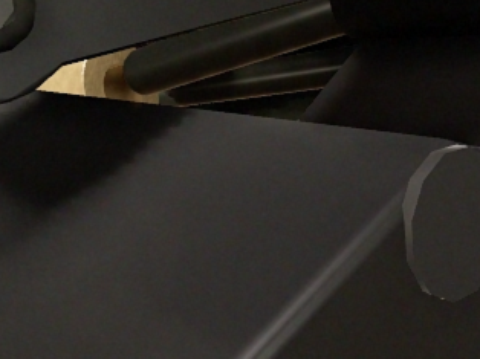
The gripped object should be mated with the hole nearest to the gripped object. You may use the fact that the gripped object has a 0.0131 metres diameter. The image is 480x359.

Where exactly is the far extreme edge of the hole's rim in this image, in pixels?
[140, 84]
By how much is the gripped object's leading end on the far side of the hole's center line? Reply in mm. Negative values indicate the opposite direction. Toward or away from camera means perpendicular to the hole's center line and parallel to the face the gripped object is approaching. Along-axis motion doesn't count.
-1.8
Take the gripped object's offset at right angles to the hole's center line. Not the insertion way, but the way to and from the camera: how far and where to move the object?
1.8 mm farther from the camera
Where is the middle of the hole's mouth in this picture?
[123, 89]
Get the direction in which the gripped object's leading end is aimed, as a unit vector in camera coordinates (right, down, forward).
[-0.79, 0.25, 0.56]
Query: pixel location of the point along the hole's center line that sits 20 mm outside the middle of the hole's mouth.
[176, 73]
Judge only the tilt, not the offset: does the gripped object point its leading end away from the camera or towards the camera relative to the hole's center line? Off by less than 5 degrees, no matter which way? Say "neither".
neither
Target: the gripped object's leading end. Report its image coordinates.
[137, 74]
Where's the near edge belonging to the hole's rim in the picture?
[105, 95]
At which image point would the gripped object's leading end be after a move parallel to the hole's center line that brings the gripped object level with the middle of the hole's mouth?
[116, 80]
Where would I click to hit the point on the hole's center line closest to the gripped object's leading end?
[145, 83]
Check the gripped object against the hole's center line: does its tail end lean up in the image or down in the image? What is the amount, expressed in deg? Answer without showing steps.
up, 1 degree
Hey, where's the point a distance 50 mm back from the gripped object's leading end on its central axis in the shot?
[289, 22]
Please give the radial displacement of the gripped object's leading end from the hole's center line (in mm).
3.5 mm
